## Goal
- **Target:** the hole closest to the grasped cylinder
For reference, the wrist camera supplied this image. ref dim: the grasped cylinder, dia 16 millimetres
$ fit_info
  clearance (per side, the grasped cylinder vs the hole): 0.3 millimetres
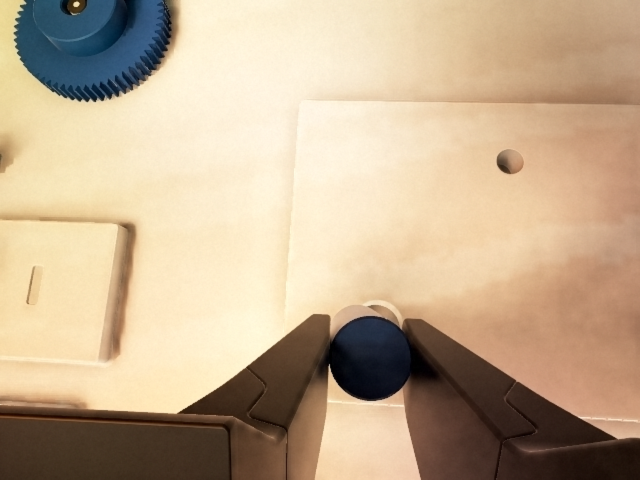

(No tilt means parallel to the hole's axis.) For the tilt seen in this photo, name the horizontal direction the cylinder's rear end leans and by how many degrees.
Right, 3°
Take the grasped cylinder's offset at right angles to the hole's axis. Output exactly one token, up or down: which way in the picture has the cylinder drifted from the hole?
down
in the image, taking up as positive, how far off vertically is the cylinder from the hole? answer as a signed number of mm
-2.9 mm
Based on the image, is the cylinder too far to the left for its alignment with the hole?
Yes
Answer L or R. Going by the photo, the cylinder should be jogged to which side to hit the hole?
R
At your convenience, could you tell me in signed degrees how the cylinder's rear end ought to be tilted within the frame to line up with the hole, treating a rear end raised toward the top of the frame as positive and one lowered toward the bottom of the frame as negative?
+8°
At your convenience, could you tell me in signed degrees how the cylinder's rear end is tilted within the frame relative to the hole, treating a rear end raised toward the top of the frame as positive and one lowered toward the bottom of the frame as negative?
-8°
